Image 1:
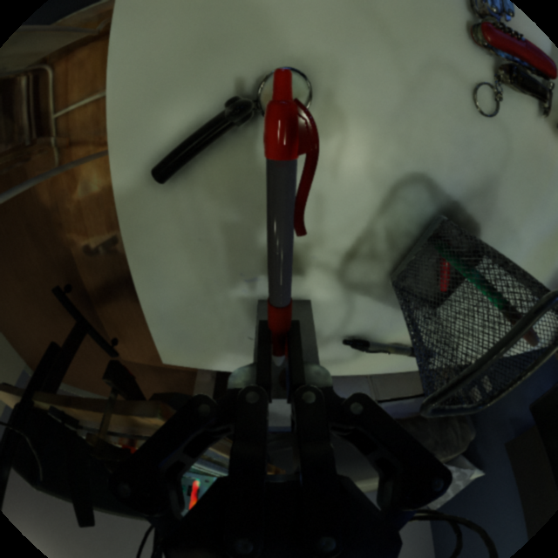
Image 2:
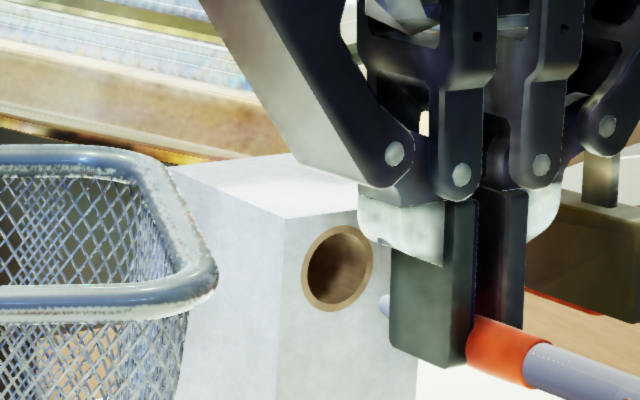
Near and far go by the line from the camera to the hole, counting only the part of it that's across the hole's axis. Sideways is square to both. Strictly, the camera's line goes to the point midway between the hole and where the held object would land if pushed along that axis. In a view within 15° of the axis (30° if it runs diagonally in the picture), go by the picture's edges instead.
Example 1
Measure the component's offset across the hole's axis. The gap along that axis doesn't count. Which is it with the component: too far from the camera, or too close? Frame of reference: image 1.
Too far from the camera, 7 mm.
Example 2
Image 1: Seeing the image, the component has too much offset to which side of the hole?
The left
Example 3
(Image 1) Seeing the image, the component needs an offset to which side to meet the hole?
The right
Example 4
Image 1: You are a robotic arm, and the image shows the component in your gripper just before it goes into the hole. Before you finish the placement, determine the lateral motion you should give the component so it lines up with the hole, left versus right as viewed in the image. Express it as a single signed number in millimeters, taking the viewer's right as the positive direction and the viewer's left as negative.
+11 mm
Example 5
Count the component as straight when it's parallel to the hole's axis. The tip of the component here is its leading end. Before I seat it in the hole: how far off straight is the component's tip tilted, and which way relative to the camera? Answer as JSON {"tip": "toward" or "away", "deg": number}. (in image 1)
{"tip": "away", "deg": 2.3}
